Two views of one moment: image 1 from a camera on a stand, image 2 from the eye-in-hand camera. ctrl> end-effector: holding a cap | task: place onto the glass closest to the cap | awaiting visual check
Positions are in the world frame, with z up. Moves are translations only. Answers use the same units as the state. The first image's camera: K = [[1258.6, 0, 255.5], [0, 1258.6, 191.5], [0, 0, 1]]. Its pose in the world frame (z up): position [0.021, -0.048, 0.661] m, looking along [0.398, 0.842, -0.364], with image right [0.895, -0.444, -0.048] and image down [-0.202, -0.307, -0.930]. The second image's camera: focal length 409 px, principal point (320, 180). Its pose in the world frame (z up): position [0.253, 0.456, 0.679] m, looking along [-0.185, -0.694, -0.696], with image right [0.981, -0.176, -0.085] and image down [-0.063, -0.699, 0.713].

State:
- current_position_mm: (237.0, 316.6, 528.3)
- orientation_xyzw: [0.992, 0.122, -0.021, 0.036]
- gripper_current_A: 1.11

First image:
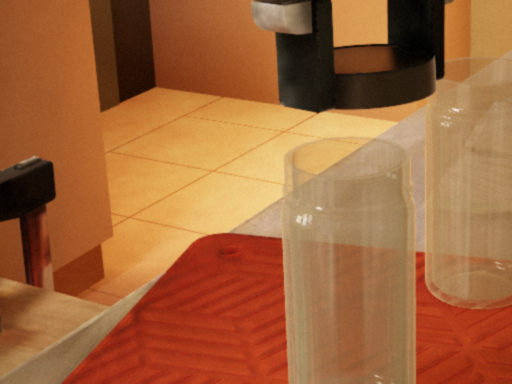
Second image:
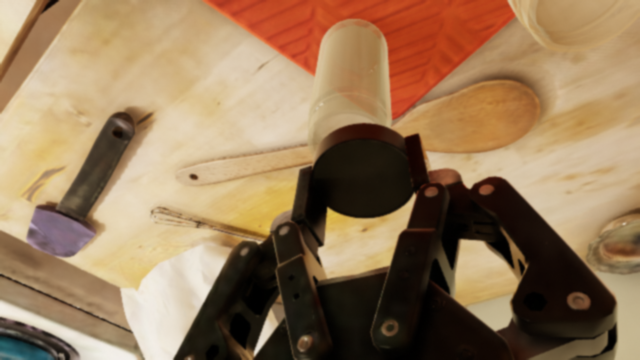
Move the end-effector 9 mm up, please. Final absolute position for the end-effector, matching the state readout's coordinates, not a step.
(237.0, 316.6, 537.3)
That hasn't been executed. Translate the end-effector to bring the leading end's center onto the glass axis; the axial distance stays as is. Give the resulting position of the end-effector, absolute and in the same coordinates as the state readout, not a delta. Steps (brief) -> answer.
Now at (237.0, 316.6, 528.3)
Move by (-8.9, -2.7, 0.0)
x: 237.0 - 8.9 = 228.1
y: 316.6 - 2.7 = 313.9
z: 528.3 + 0.0 = 528.3
So: (228.1, 313.9, 528.3)
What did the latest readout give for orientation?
[0.992, 0.122, -0.021, 0.036]
